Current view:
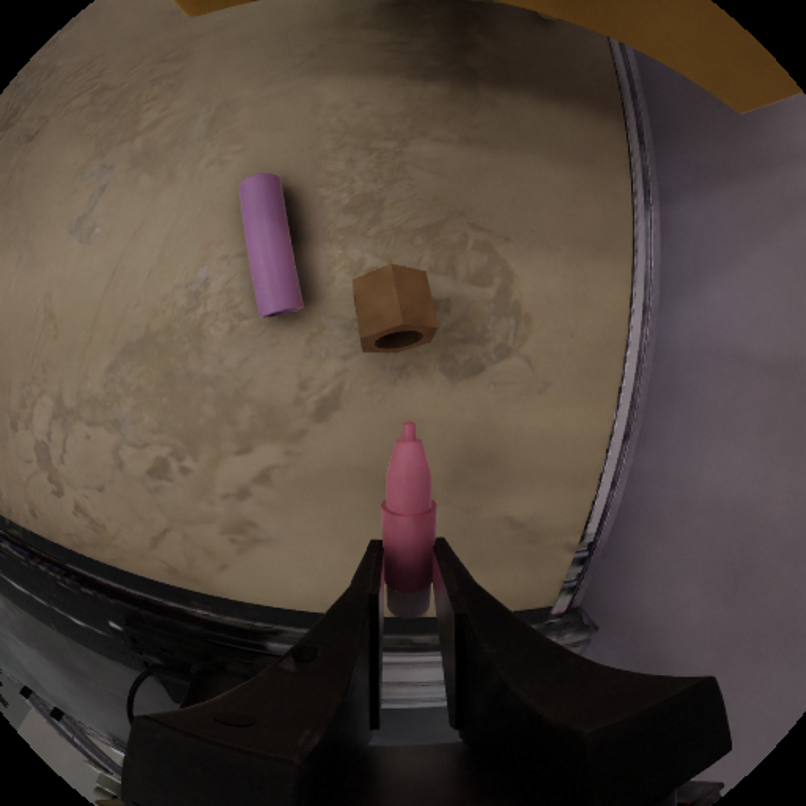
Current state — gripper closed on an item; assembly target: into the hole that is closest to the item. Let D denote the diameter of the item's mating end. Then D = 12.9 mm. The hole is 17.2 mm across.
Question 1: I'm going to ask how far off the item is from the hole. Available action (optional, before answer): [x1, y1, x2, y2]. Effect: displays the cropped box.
[300, 250, 590, 540]
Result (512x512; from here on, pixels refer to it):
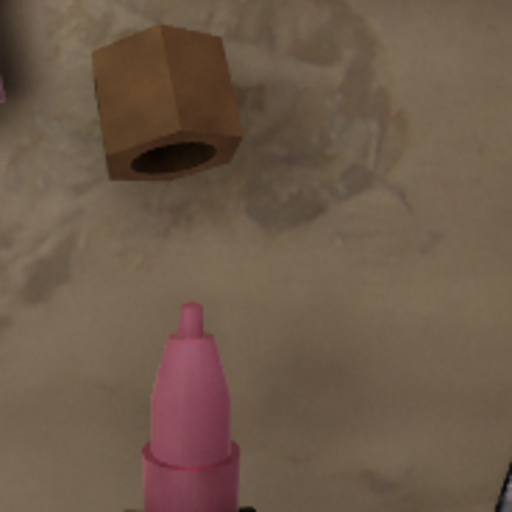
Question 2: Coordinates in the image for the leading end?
[191, 300]
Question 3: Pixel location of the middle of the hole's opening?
[173, 159]
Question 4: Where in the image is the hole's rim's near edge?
[171, 144]
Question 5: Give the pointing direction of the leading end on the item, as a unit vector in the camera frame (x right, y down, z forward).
[0.00, -0.99, -0.12]
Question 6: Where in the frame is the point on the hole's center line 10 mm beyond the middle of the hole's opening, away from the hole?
[182, 207]
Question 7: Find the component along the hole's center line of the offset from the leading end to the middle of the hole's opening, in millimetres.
27.8 mm
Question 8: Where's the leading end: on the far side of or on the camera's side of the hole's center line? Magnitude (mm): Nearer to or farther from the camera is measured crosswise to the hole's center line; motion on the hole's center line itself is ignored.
Far side, 2.6 mm
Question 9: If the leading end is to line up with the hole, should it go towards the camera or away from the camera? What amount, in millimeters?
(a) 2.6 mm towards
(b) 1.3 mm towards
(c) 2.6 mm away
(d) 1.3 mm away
a
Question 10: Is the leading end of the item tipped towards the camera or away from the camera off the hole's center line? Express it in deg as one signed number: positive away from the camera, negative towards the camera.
-15.2
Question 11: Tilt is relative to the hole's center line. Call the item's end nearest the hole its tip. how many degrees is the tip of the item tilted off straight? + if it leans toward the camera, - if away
+15.2°
